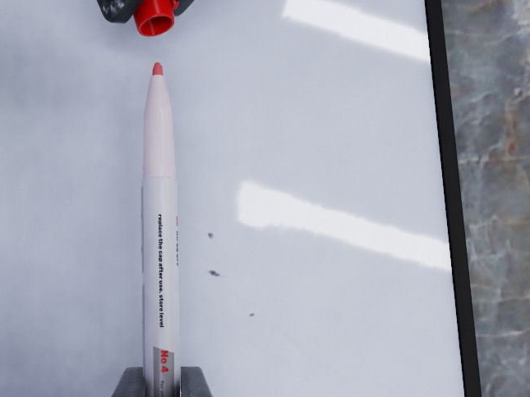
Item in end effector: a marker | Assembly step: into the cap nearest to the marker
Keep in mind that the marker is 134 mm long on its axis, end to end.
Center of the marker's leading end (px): [157, 62]
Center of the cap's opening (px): [156, 25]
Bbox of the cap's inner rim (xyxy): [140, 16, 172, 35]
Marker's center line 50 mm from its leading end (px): [159, 243]
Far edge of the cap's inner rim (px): [158, 33]
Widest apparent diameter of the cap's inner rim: 33 px
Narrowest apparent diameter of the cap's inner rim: 17 px
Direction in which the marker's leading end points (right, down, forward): [-0.01, -1.00, 0.01]

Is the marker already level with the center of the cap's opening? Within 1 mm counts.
No
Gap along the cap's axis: 9 mm
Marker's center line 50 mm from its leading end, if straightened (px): [205, 236]
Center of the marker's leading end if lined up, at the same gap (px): [164, 56]
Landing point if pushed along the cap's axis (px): [149, 32]

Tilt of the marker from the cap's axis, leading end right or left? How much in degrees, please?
Right, 14°

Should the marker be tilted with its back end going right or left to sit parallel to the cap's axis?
Right

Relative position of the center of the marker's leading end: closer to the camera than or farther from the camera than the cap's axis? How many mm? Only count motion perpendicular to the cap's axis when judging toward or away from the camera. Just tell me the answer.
Farther, 2 mm

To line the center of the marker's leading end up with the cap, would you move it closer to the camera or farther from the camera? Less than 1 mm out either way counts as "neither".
Closer
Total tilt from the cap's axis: 14°
